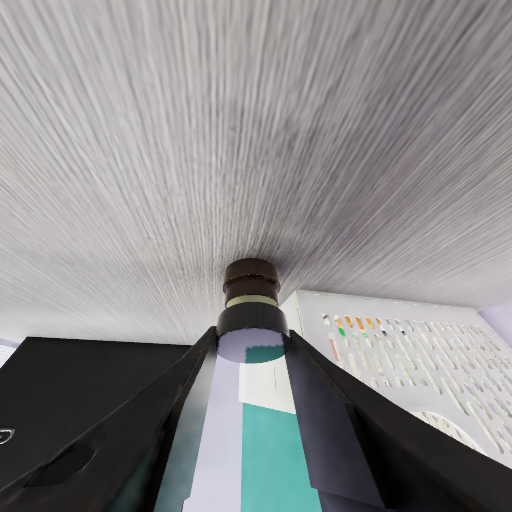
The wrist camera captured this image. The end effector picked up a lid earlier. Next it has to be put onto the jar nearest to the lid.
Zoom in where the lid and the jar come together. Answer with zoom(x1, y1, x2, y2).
zoom(180, 260, 300, 380)
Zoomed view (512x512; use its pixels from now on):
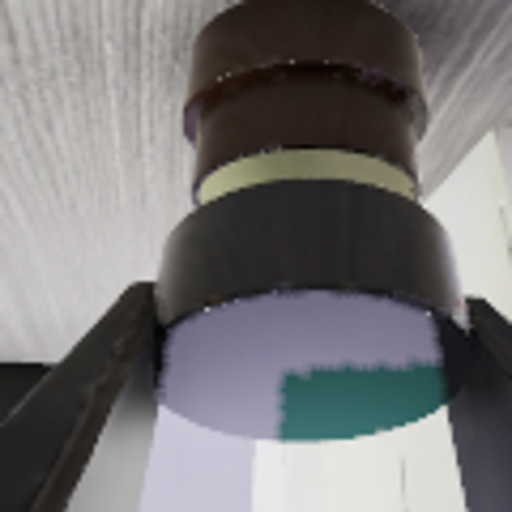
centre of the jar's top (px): (306, 199)
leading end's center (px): (308, 268)
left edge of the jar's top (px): (189, 201)
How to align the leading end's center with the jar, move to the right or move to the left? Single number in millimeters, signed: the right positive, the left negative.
-0.2
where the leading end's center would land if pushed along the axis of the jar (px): (307, 186)
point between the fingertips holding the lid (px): (310, 283)
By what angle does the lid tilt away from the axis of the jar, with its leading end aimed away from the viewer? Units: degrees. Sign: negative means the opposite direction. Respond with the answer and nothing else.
13
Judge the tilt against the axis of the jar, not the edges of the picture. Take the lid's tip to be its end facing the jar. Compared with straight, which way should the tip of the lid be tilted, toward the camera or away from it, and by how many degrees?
Toward the camera, 13°
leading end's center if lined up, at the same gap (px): (307, 280)
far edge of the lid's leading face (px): (309, 340)
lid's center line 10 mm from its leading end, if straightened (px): (309, 340)
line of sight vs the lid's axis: 59°
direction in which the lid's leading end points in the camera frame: [-0.03, -0.59, 0.80]
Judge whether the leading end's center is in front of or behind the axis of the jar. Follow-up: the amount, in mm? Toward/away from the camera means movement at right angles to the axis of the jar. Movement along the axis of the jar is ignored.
5.4 mm in front
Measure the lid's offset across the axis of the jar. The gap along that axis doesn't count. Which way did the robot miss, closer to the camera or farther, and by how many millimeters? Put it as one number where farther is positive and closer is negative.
-5.4 mm
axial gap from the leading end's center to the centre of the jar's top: 13.3 mm
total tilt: 13°
